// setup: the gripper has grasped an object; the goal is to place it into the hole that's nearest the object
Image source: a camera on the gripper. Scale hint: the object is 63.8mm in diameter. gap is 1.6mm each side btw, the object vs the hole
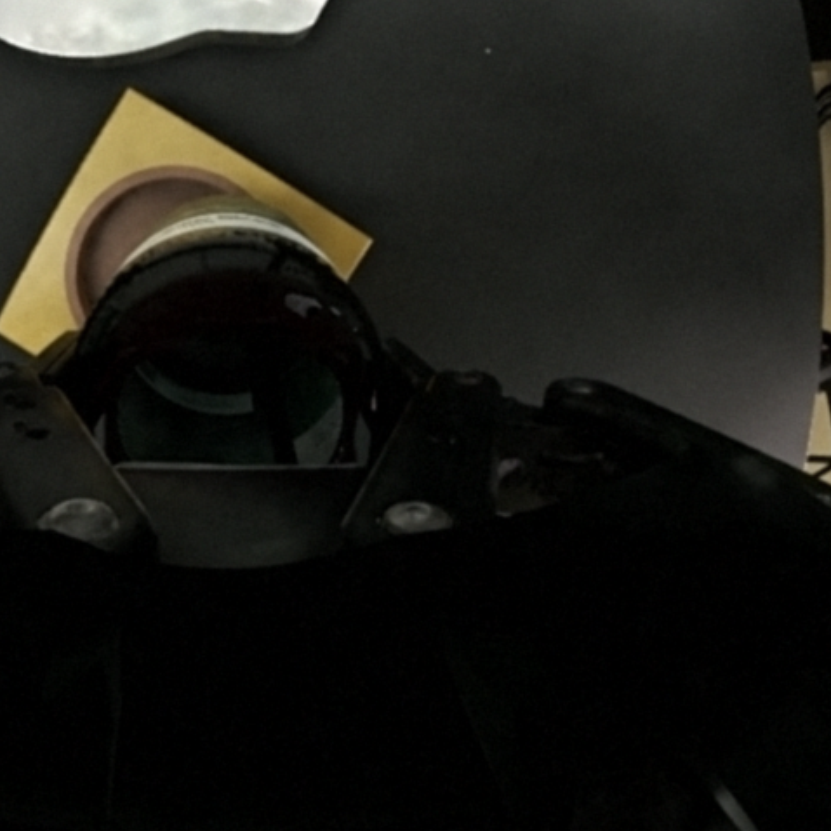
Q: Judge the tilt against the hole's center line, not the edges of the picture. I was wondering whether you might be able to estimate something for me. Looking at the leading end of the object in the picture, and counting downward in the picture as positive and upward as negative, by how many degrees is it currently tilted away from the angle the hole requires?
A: -4.6°
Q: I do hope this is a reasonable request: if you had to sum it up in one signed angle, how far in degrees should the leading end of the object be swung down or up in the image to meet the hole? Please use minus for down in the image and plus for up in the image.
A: -4.6°
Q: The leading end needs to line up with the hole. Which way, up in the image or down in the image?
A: Up
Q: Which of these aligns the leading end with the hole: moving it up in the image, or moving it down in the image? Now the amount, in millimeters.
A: 3.8 mm up
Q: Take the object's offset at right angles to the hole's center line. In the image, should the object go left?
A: Yes
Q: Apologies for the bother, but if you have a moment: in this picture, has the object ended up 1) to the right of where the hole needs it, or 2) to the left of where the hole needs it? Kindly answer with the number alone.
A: 1
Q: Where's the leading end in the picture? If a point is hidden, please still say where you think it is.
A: (225,291)
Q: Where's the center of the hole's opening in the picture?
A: (173,278)
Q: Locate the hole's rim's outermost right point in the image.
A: (274,277)
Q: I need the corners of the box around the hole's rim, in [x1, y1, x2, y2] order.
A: [75, 177, 274, 374]
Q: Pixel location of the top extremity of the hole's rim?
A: (172,177)
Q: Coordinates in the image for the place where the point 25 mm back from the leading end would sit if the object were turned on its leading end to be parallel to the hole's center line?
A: (225,305)
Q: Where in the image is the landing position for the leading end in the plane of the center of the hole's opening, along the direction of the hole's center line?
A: (225,288)
